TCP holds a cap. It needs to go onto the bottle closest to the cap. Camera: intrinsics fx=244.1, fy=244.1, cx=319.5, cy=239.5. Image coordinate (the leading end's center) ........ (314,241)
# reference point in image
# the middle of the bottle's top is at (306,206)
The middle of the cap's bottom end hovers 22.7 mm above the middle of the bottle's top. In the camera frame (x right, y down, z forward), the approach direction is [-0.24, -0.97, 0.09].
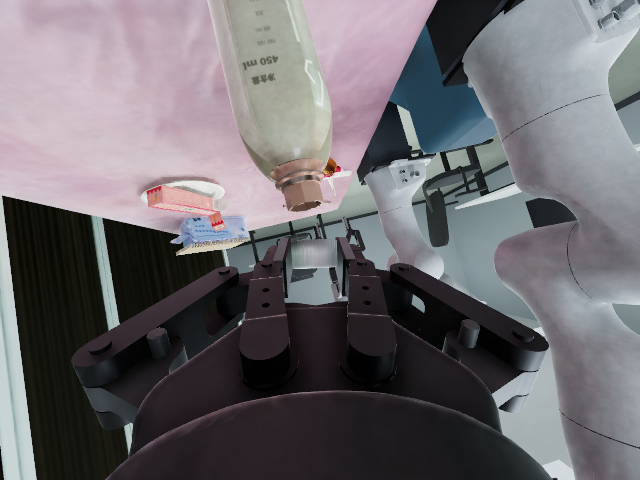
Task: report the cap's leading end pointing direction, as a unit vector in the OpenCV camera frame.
[-0.04, -0.99, 0.10]

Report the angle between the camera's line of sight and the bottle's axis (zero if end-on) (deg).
76.4

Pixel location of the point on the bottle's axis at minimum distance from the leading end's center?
(314,241)

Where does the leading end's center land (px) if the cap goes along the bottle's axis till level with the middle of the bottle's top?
(305,207)

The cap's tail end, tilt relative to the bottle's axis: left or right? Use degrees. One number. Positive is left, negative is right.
+11.5

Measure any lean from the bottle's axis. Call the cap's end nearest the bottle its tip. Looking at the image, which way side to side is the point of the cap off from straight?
Right

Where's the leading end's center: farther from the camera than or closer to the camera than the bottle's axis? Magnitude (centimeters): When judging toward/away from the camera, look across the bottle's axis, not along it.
Unclear from this view: probably between 0.30 cm closer and 0.80 cm farther. A closer look or another angle would help.
